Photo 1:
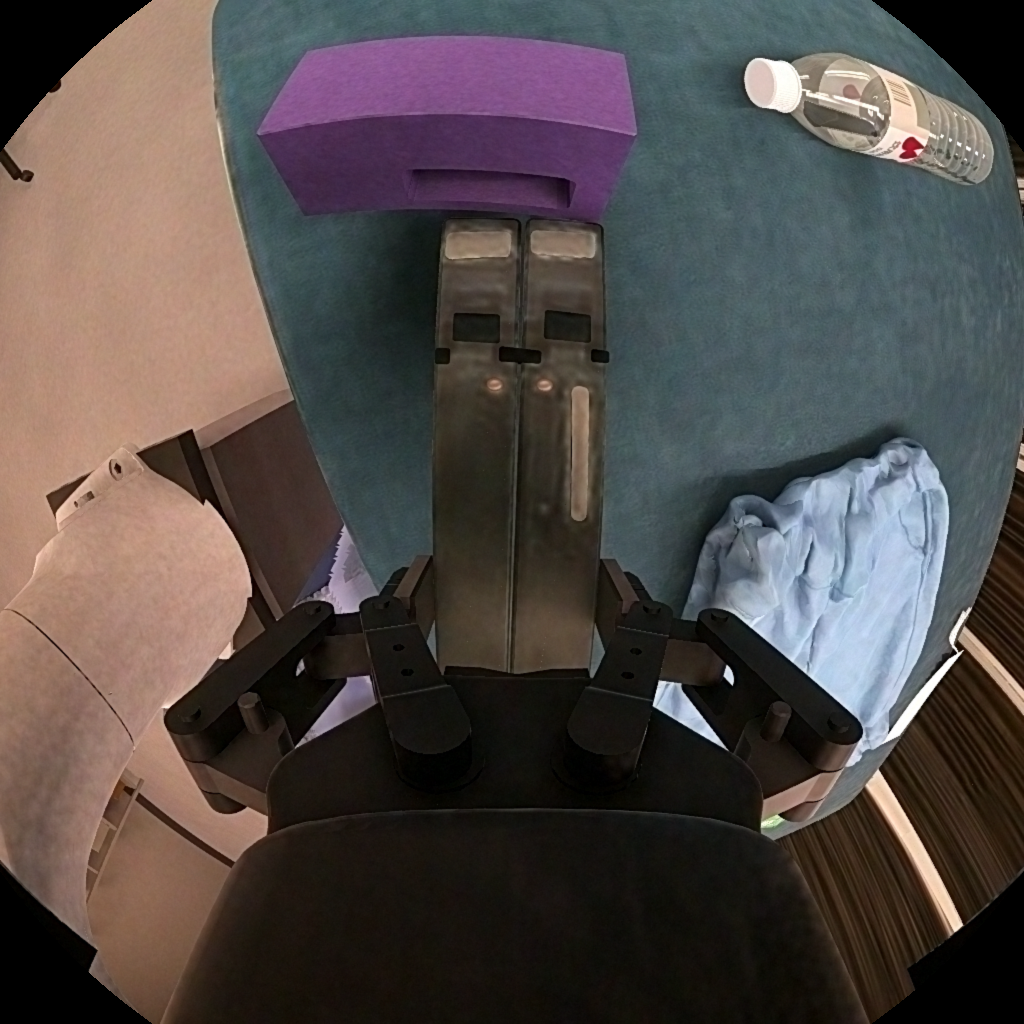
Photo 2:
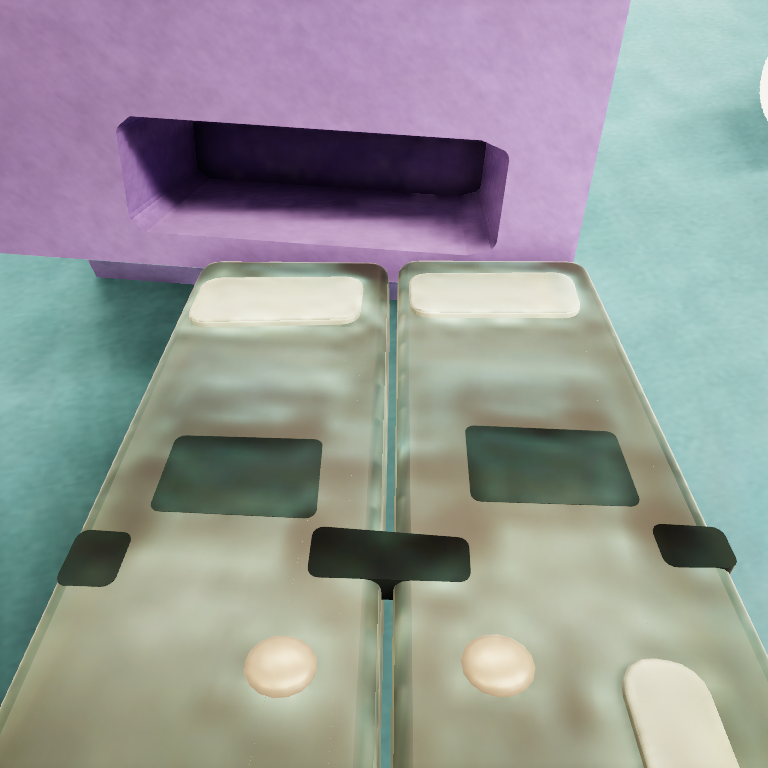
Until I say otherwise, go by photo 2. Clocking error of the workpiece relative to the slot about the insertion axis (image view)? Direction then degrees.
CCW 3.5 deg
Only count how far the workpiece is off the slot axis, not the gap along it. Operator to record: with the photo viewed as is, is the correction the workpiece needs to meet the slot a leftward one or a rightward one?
Leftward
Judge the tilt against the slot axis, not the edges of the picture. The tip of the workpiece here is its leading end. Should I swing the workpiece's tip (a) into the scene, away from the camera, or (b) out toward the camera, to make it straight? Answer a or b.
a
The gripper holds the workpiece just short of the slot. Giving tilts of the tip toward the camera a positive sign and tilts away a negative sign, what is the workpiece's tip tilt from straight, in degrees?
+7.3°
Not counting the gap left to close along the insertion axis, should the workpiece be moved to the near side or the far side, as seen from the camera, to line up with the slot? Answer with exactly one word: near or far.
near
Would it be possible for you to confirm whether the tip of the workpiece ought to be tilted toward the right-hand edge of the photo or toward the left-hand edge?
It ought to be tilted toward the right-hand edge.
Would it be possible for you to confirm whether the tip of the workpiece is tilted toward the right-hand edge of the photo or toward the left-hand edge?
It is tilted toward the left-hand edge.
